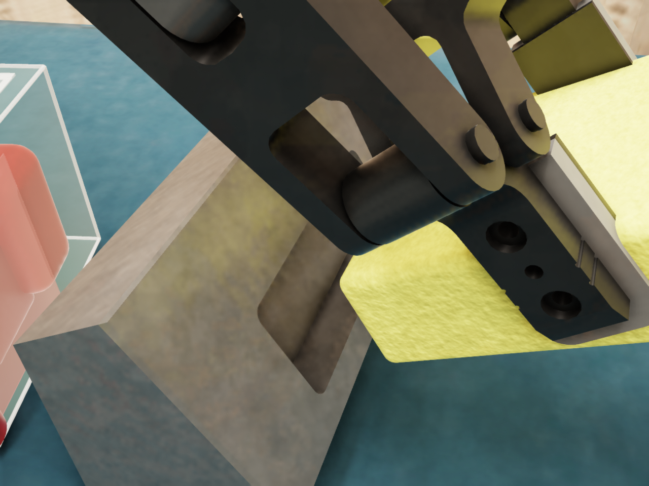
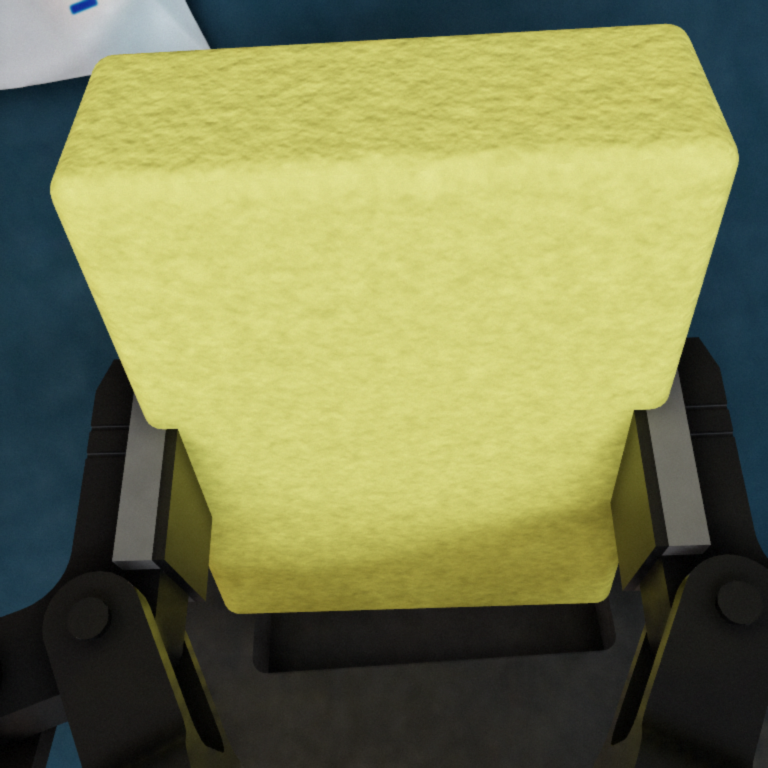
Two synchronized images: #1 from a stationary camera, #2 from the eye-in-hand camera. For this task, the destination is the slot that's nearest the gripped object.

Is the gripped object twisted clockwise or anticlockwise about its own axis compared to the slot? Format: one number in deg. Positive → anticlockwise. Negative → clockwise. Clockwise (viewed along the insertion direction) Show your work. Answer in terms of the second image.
Across its leading end, its midline runs from x=235, y=554 to x=596, y=542
Matched to the slot, that would run from x=234, y=559 to x=595, y=538
So it's rolled about 2° clockwise
=> -2
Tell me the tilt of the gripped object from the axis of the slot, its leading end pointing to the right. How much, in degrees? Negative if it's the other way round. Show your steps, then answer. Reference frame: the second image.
Leading end at x=414, y=548
50 mm back along its center line: x=404, y=381
If it were straight, that would be at x=394, y=386
The difference has a component of 10.9 px to the right
At about 6.75 px/mm, that's 10.9 / 6.75 = 1.6 mm
Its tail end leans asin(1.6 / 50) = 2° that way, so its leading end points to the left
=> -2
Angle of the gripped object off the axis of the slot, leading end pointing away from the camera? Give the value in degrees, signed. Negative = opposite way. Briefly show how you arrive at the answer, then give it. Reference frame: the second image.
If it were straight, the gripped object would be seen about 28° from end-on
It's seen about 29° from end-on
Its tail end leans 29 - 28 = 1° further from the camera, so its leading end points nearer to the camera
=> -1
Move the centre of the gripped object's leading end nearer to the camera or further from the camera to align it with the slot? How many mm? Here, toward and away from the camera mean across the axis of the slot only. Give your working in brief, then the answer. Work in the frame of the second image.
The second image: leading end at x=414, y=548, slot at x=428, y=591
The first image: leading end at x=405, y=233, slot at x=338, y=259
Let g be the gap along the axis, d the offset away from the second image's camera, and s the offset to the right in the second image
s ≈ -1.8 mm
In the second image it looks 8.1 mm out along the axis: 0.43 g + 0.9 d + 0.01 s = 8.1
In the first image it looks 18.6 mm out along the axis: 0.83 g + 0.33 d - 0.46 s = 18.6
Solving: g = 22.0 mm, d = -1.5 mm
=> 1.5 mm further
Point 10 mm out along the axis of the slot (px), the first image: x=368, y=252
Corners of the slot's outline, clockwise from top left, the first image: x=352, y=146, x=398, y=221, x=321, y=399, x=253, y=314
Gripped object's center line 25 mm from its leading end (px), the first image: x=494, y=214
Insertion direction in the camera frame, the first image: [-0.79, 0.21, 0.58]
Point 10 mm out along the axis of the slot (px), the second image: x=426, y=569
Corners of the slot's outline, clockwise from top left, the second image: x=259, y=539, x=591, y=515, x=619, y=649, x=251, y=674
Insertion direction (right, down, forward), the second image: [0.09, 0.62, 0.78]
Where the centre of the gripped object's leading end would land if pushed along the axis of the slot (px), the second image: x=420, y=599
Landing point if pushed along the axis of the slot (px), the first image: x=337, y=251
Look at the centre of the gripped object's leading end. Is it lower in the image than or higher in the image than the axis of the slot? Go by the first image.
Higher
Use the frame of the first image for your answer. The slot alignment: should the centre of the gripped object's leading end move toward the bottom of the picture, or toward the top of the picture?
Down
